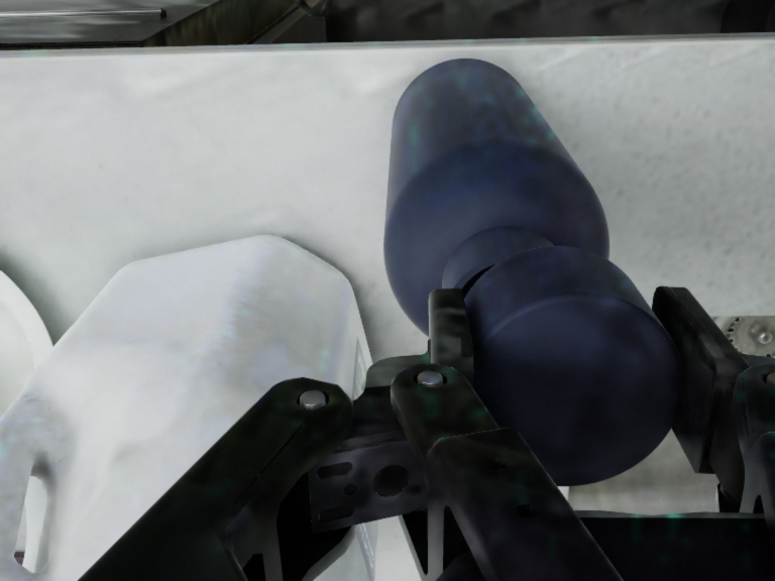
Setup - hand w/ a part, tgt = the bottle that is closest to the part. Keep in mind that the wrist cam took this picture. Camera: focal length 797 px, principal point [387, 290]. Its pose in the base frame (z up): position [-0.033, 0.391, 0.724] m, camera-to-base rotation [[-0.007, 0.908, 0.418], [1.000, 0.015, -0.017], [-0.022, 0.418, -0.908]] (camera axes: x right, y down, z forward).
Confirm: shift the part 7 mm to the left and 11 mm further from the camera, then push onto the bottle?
Not yet. Swing the part's tail end 2° further from the camera, pivoting on its leading end. Then make that move, and push it straight on.

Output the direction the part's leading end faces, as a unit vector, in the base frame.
[0.04, 0.01, -1.00]

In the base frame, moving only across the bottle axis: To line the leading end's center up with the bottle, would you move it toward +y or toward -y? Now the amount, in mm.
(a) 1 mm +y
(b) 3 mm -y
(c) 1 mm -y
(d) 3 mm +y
b

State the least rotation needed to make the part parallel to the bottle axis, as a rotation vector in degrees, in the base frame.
[0, 2, 0]

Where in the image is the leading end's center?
[549, 334]

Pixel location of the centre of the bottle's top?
[513, 316]

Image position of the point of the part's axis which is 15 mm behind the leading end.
[560, 366]

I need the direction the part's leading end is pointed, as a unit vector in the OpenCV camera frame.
[0.03, -0.38, 0.92]

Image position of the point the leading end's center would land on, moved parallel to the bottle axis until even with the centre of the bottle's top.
[527, 272]

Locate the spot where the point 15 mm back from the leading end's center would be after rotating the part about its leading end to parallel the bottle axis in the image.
[561, 369]
